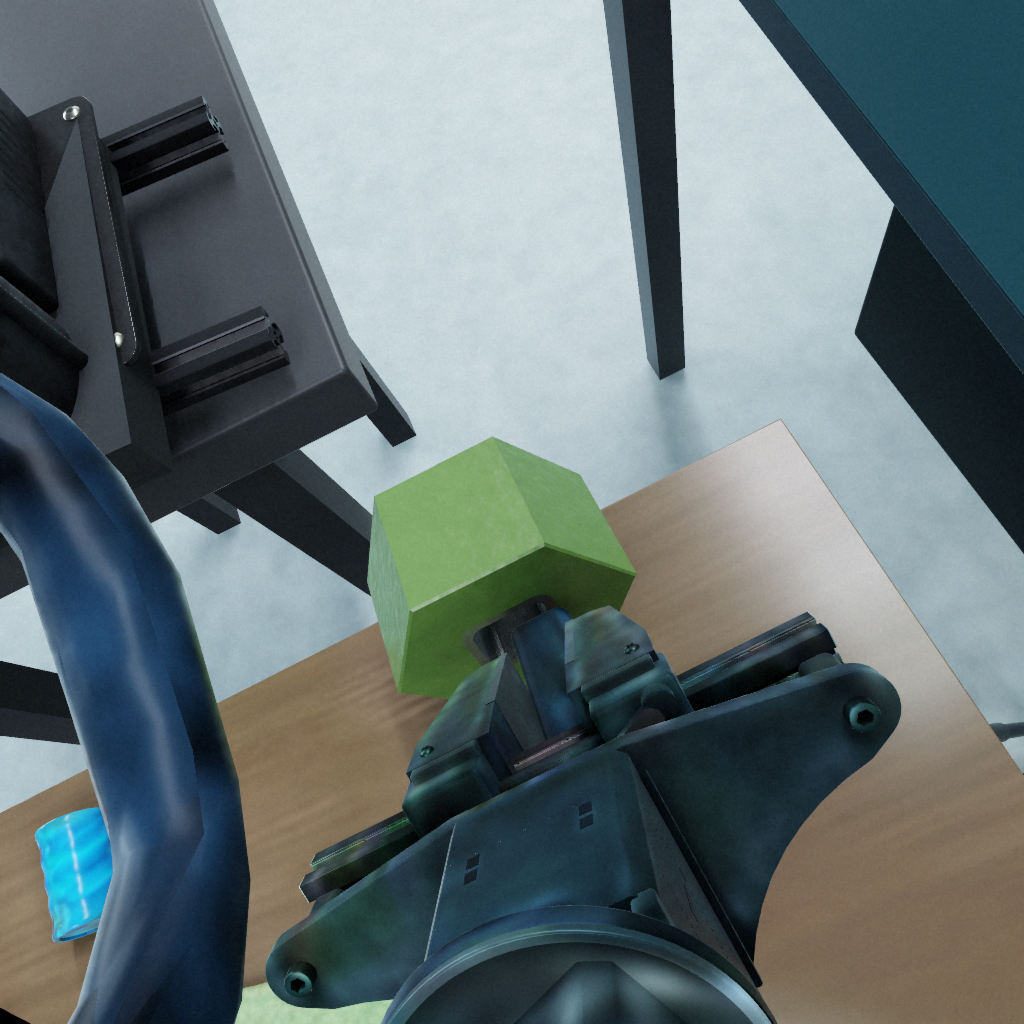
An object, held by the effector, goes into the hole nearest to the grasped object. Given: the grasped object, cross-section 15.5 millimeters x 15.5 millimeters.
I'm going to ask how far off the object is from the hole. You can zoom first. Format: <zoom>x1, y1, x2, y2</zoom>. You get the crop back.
<zoom>380, 510, 610, 740</zoom>
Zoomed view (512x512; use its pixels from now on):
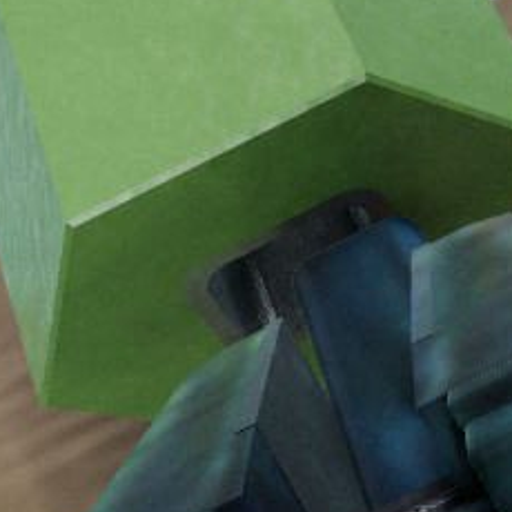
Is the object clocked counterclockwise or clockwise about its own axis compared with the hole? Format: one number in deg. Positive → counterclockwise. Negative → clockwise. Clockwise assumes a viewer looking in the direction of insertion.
+3
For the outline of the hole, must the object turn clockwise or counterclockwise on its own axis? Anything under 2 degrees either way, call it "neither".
Clockwise
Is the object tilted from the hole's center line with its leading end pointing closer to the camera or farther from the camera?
Farther
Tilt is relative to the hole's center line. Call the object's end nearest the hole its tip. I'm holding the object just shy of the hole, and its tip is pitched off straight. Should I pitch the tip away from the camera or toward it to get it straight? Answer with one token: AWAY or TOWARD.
TOWARD
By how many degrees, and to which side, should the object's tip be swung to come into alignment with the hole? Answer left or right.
3 degrees, left
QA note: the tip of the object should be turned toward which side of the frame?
Left
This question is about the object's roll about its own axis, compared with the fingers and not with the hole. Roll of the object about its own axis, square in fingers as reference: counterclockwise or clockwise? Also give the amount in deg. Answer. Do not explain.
Clockwise, 1 degree
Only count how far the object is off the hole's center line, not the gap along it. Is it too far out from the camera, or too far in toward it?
Too far in toward the camera, 3 mm.
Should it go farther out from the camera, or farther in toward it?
Farther out from the camera, 3 mm.
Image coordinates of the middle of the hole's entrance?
[305, 277]
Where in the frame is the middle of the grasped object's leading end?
[366, 264]
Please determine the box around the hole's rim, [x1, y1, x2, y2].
[196, 197, 407, 351]
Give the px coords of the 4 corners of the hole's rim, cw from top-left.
[196, 278], [359, 197], [407, 276], [255, 351]
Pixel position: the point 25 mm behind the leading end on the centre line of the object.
[437, 452]
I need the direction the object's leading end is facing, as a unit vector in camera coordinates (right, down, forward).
[-0.26, -0.65, 0.71]
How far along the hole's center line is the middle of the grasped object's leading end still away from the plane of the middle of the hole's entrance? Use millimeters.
3 mm
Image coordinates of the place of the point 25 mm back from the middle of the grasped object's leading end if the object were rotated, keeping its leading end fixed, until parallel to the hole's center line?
[453, 459]
